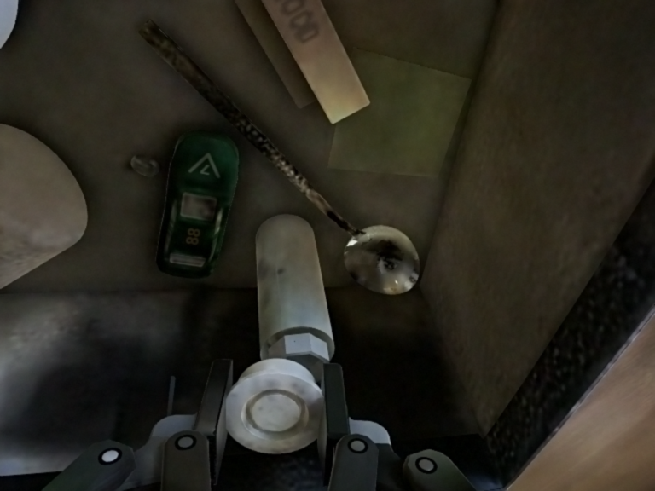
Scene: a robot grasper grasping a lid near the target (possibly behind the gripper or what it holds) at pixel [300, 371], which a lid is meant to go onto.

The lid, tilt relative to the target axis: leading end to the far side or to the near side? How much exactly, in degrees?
Far side, 14°
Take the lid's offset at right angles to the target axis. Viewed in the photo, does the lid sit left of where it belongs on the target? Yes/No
Yes
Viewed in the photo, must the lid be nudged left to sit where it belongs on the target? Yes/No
No
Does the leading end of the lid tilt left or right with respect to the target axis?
Right
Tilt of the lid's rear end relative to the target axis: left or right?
Left
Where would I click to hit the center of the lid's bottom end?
(276, 390)
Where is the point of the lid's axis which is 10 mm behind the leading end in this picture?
(275, 410)
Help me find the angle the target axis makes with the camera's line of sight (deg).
52°
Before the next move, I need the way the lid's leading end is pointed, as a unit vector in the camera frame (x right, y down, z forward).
[-0.04, -0.43, 0.90]
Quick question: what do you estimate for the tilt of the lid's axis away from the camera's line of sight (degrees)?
41°
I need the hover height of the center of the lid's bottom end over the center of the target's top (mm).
6.0 mm
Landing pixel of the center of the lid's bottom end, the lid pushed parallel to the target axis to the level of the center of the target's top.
(276, 376)
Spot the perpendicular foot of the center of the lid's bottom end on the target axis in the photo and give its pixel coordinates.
(301, 385)
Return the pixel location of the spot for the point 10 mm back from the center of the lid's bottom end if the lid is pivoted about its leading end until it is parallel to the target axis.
(278, 415)
